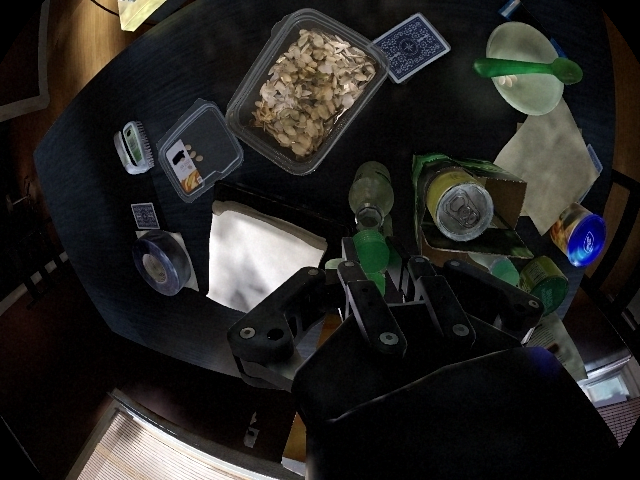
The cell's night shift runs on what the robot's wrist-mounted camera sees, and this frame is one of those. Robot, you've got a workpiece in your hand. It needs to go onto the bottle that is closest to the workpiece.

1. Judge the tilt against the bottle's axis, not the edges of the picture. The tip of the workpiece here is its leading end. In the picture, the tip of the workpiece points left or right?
left
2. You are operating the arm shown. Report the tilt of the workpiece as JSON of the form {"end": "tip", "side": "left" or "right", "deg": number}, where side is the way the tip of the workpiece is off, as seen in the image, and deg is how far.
{"end": "tip", "side": "left", "deg": 13}
